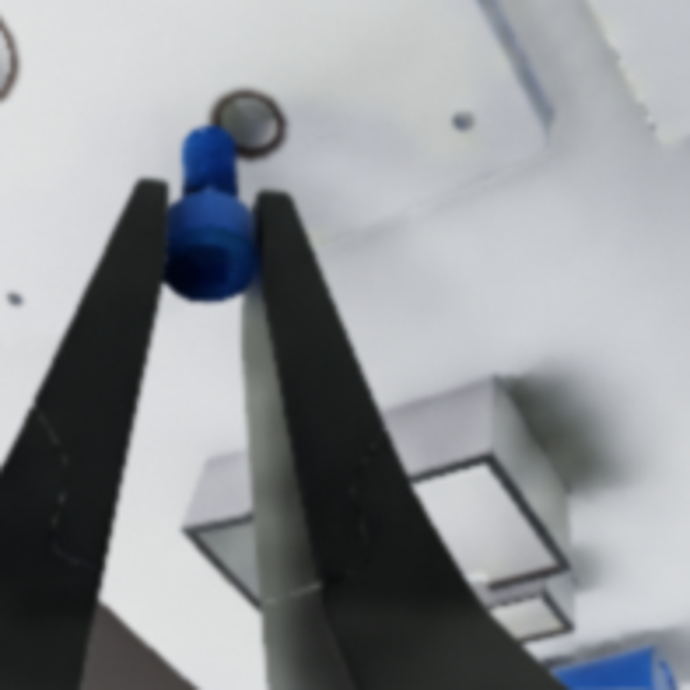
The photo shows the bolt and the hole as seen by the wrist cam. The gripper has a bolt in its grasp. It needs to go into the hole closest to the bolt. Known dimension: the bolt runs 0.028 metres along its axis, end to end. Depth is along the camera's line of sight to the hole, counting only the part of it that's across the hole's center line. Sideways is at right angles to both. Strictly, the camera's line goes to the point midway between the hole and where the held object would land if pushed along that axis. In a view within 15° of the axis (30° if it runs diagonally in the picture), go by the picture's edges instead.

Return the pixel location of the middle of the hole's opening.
(247, 125)

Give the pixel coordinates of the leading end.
(208, 146)

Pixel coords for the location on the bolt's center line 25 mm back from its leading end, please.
(208, 250)

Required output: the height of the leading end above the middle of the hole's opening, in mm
7.7 mm

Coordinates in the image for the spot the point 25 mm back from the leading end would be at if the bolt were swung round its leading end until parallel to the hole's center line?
(156, 241)

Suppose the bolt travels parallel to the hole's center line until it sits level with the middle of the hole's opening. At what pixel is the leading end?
(222, 122)

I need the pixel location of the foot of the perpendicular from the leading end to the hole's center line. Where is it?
(234, 150)

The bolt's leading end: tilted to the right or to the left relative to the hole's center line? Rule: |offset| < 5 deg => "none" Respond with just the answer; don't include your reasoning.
left

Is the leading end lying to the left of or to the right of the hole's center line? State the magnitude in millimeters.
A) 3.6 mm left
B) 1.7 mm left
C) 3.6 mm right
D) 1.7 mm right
A

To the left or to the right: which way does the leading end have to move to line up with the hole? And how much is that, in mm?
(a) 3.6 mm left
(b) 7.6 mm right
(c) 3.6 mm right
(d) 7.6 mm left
c
